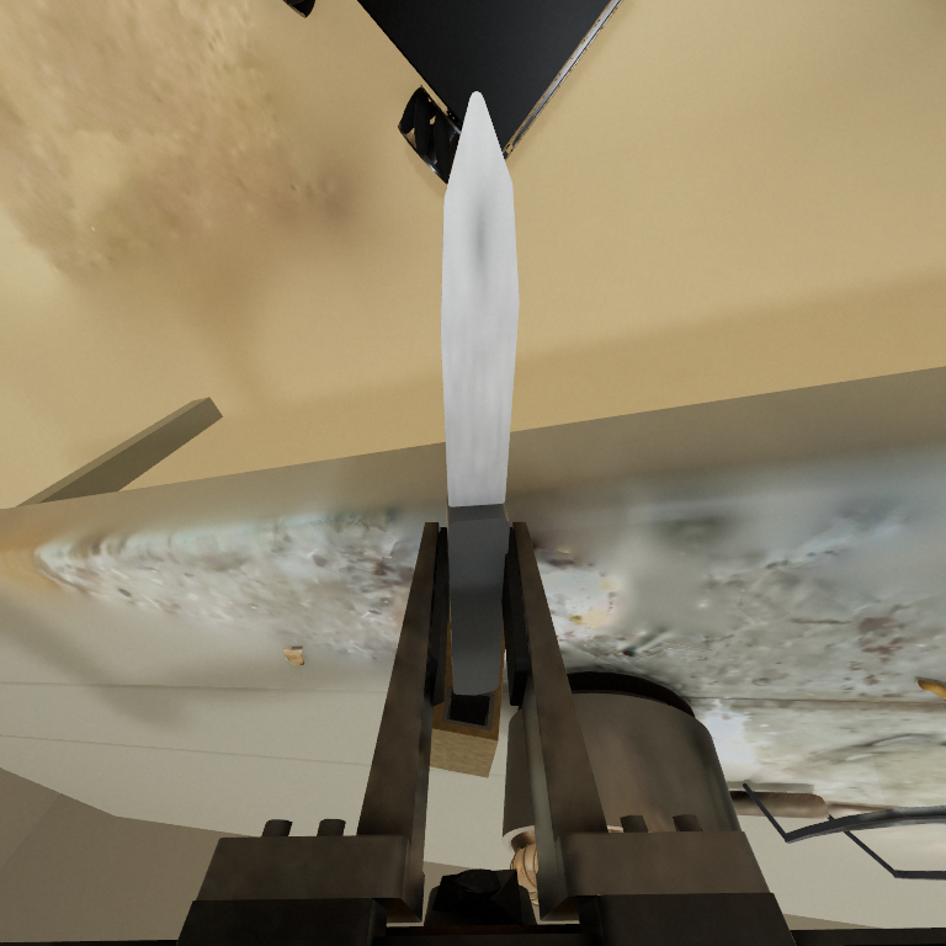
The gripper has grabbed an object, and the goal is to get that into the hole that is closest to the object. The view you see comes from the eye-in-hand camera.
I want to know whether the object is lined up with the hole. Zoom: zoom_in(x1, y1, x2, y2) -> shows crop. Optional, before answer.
zoom_in(350, 560, 580, 790)
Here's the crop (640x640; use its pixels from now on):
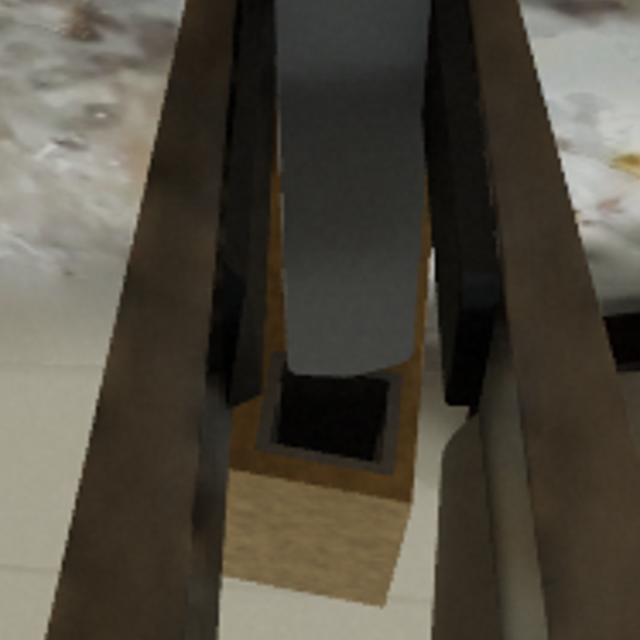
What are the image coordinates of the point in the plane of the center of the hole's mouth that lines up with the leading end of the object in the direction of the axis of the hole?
[332, 430]
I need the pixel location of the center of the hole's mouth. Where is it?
[330, 411]
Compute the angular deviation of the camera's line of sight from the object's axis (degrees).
25°
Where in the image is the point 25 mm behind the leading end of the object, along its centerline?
[347, 246]
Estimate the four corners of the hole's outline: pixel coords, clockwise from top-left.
[283, 361], [389, 380], [381, 463], [269, 442]
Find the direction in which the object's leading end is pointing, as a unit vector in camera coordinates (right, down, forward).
[0.00, 0.80, 0.60]
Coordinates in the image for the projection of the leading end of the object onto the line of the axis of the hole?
[344, 314]
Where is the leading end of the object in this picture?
[345, 334]
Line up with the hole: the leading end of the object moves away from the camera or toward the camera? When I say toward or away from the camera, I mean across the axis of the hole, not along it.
Away
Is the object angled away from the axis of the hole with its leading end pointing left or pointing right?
Right
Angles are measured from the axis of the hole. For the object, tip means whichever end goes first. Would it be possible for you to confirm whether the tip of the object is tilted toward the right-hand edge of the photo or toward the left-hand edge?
It is tilted toward the right-hand edge.
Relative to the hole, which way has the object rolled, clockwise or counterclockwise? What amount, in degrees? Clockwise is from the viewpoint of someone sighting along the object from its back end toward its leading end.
Counterclockwise, 14°
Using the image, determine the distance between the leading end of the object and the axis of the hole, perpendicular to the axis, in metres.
0.0030 m
